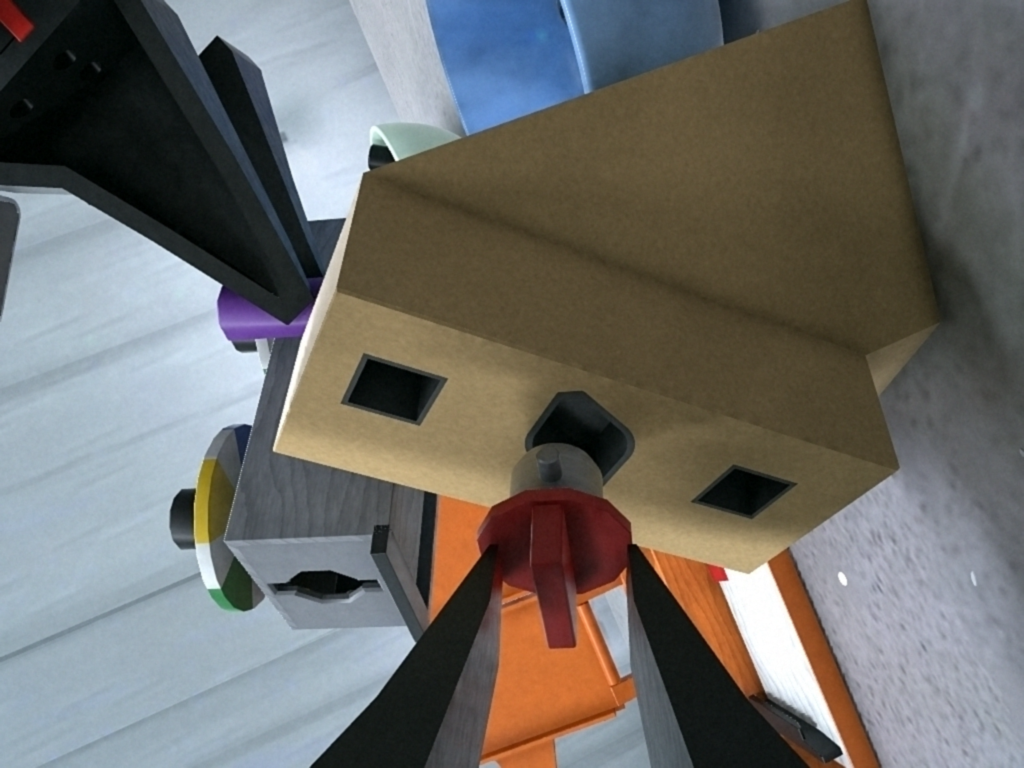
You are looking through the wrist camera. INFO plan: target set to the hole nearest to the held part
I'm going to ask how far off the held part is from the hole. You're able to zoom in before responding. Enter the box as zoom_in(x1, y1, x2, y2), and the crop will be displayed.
zoom_in(400, 290, 740, 630)
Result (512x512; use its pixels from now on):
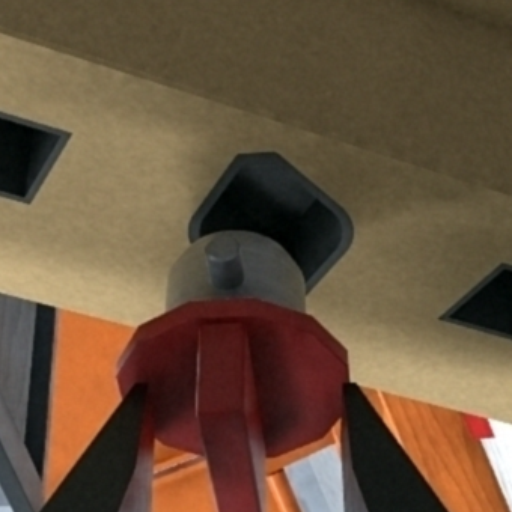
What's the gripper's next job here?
Tilt the held part's rear end 9 deg away from the camera, pivoting on its leading end. Move the held part 4.4 mm right and 1.7 mm away from the camera. Then slide it straight in.
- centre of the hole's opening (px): (270, 234)
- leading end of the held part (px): (235, 268)
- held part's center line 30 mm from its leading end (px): (232, 476)
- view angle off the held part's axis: 47 deg
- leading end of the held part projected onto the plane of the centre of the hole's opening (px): (235, 226)
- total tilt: 9 deg
